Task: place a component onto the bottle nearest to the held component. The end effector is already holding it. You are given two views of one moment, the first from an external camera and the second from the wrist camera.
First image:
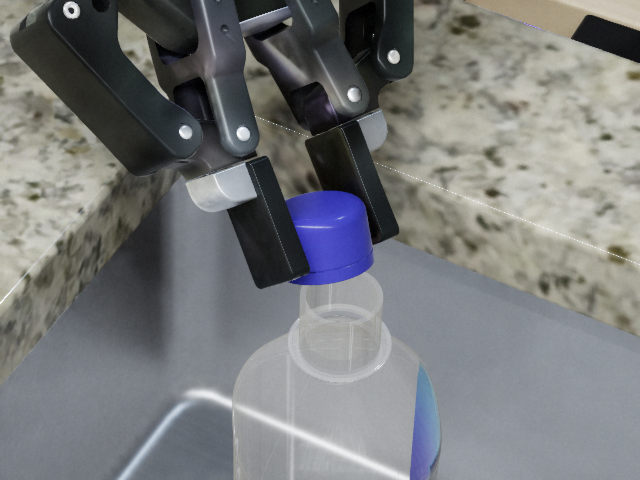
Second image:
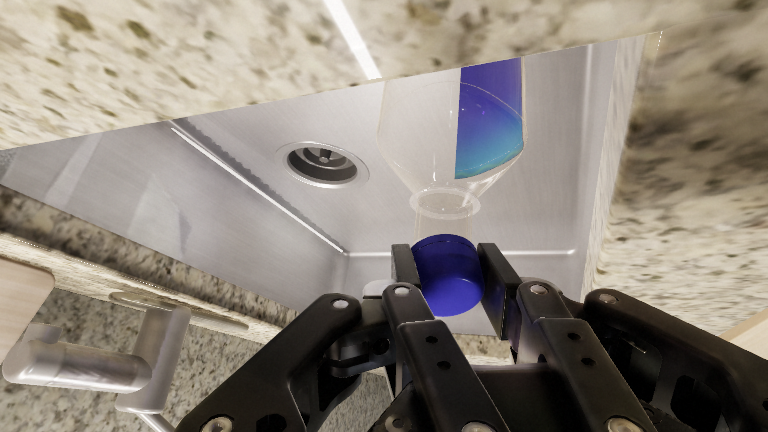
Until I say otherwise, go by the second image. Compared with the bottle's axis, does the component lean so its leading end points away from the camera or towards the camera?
away
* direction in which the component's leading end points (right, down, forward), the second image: [-0.04, -0.67, 0.74]
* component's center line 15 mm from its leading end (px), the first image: (318, 219)
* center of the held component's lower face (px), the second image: (440, 259)
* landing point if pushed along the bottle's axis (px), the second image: (442, 241)
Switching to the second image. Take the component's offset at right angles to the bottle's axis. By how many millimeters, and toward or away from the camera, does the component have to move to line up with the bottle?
7 mm away from the camera.
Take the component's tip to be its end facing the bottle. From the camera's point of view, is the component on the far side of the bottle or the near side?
The near side
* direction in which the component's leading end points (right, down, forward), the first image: [0.13, 0.92, 0.36]
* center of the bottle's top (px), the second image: (441, 247)
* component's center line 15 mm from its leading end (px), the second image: (446, 288)
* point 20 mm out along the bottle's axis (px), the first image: (343, 249)
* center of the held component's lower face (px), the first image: (325, 266)
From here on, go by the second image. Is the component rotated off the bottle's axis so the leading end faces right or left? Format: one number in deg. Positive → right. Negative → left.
-10.9
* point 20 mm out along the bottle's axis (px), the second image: (438, 292)
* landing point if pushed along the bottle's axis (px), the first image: (324, 283)
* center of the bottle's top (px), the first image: (341, 295)
